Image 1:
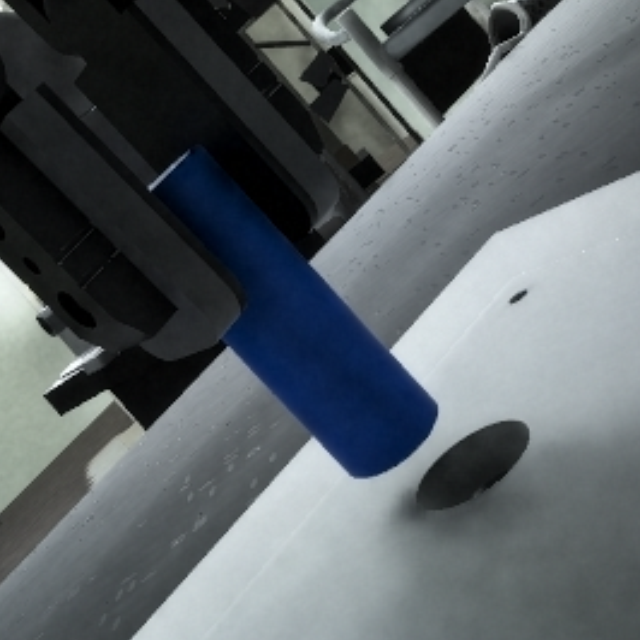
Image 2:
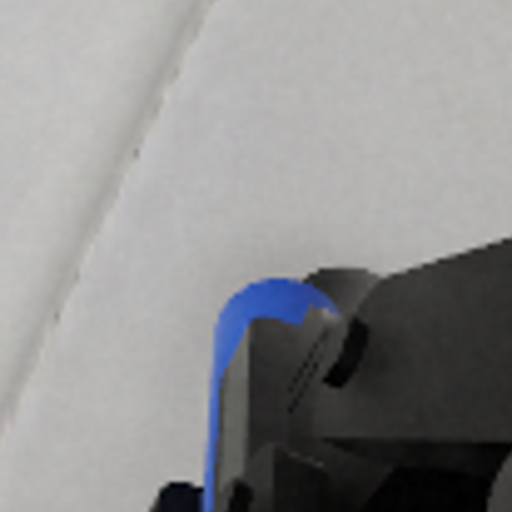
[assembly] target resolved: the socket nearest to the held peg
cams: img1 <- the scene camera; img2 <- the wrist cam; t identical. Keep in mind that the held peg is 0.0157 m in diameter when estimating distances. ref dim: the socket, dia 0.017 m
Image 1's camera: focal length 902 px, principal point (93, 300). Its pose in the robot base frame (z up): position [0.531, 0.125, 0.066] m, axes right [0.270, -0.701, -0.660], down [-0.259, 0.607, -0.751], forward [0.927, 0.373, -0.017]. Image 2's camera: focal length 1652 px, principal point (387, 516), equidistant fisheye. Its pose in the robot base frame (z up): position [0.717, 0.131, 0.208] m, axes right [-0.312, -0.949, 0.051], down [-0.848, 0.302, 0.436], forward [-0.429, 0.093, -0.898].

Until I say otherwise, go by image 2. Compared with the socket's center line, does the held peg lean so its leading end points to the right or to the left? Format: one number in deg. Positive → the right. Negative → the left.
-0.8
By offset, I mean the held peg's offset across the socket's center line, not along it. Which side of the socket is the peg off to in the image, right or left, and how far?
Left, 7.9 mm
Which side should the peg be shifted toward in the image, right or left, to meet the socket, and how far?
Right, 7.9 mm
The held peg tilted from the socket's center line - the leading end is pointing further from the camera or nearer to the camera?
nearer
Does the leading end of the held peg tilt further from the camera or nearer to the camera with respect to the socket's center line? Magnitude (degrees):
4.4° nearer
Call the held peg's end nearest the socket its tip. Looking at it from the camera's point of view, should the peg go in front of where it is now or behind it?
behind
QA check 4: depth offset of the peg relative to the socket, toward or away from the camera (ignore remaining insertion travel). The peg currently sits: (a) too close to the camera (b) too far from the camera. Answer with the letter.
a
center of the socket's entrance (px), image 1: (470, 463)
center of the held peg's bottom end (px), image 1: (393, 439)
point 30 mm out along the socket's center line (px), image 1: (322, 294)
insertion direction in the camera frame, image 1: [0.66, 0.75, 0.02]
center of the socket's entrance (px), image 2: (343, 333)
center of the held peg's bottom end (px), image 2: (279, 337)
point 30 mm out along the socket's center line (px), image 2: (350, 426)
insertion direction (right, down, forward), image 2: [-0.05, -0.44, 0.90]
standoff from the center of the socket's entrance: 6.8 mm
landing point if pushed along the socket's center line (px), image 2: (279, 318)
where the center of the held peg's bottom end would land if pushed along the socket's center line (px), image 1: (425, 476)
